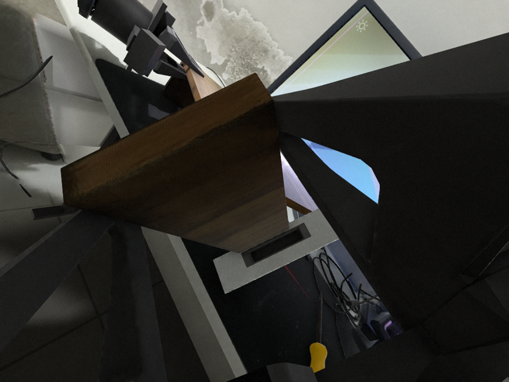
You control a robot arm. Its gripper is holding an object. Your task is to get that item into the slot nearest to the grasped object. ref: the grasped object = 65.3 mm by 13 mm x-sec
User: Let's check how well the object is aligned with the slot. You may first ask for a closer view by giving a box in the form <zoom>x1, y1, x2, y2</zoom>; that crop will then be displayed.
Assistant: <zoom>160, 130, 340, 310</zoom>
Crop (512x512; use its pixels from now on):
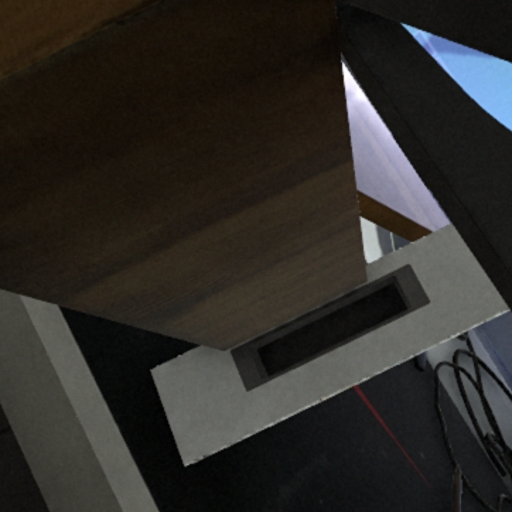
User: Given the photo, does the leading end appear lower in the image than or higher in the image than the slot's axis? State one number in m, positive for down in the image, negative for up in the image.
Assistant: -0.0100
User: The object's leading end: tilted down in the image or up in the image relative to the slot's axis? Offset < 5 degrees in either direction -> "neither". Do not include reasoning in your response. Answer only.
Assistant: neither
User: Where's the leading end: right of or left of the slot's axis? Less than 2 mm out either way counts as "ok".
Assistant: left
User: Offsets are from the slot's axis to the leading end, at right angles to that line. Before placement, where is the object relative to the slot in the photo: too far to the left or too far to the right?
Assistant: It's too far to the left.
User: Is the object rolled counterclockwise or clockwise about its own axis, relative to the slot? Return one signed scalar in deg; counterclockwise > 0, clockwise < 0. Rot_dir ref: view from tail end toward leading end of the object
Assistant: 0
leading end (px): [289, 302]
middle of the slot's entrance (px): [329, 327]
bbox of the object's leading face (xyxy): [211, 253, 368, 351]
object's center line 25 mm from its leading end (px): [280, 292]
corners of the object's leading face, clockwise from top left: [211, 322], [353, 253], [368, 281], [223, 351]
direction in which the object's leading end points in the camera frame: [0.17, 0.33, 0.93]
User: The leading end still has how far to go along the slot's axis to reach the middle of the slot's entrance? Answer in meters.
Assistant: Unclear when looking along the axis: about 0.0000 to 0.0060 m. A look from the side would settle it.
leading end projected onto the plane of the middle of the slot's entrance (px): [289, 302]
